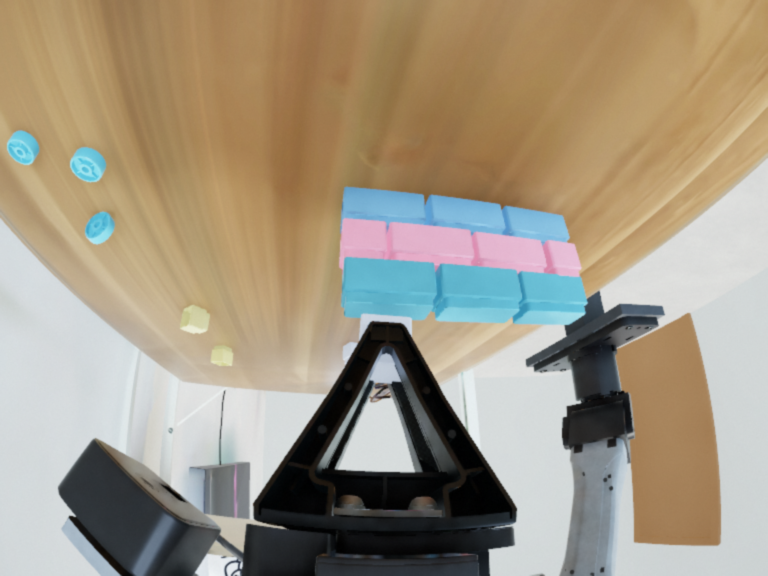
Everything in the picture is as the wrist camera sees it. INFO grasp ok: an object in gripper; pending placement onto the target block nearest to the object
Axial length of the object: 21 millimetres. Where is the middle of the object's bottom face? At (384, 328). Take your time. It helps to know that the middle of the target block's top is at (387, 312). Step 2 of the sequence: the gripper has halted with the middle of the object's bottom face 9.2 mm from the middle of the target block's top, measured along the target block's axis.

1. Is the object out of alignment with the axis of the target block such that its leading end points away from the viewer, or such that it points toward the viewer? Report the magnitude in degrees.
14.0° away
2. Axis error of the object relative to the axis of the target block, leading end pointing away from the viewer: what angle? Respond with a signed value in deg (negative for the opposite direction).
14.0
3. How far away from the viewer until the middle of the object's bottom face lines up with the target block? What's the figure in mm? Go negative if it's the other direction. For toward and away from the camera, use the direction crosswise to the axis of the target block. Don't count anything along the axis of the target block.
4.2
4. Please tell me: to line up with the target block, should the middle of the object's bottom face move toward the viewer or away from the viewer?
Away
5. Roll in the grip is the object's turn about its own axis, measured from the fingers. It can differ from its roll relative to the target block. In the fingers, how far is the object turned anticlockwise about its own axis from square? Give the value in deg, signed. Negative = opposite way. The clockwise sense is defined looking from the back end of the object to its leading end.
0.1
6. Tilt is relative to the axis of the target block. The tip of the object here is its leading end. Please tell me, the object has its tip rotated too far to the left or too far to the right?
Too far to the right.
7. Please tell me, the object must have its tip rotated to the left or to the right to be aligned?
To the left.
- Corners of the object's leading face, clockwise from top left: (361, 312), (411, 316), (405, 343), (359, 339)
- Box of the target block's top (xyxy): [343, 301, 435, 320]
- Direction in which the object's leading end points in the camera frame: [0.03, -0.76, 0.64]
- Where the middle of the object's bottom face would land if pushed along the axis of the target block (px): (384, 308)
